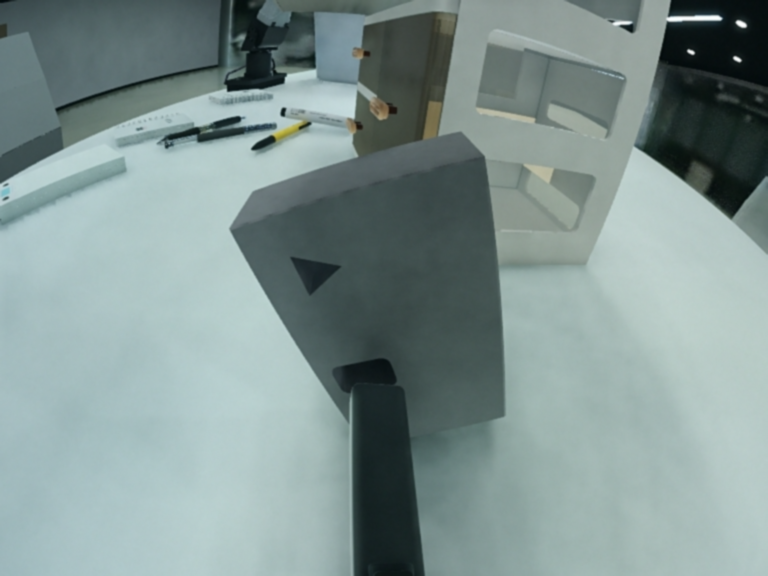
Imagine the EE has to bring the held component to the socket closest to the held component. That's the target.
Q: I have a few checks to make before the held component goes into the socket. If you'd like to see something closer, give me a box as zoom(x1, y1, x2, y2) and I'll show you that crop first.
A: zoom(220, 256, 540, 576)
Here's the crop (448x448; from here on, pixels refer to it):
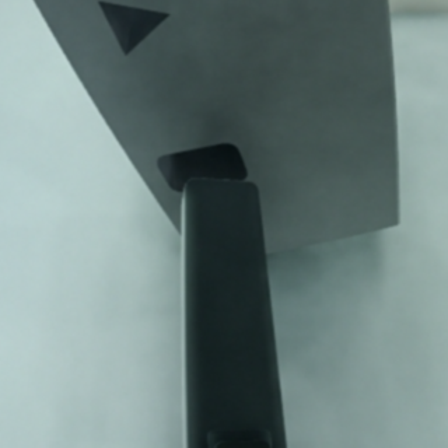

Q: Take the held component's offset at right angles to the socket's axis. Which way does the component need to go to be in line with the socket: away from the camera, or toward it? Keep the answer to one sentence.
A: It needs to go away from the camera.

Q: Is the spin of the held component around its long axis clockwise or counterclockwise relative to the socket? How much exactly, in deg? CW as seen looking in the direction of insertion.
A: 23 degrees clockwise

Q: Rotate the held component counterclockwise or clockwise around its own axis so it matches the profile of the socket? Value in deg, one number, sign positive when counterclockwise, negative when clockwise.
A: +23
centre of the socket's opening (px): (202, 169)
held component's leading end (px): (219, 190)
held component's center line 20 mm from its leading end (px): (224, 289)
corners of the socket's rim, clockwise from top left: (151, 157), (235, 140), (251, 179), (174, 193)
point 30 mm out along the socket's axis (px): (205, 315)
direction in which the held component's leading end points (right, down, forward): [-0.05, -0.60, 0.80]
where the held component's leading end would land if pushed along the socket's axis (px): (218, 162)
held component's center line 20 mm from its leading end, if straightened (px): (223, 290)
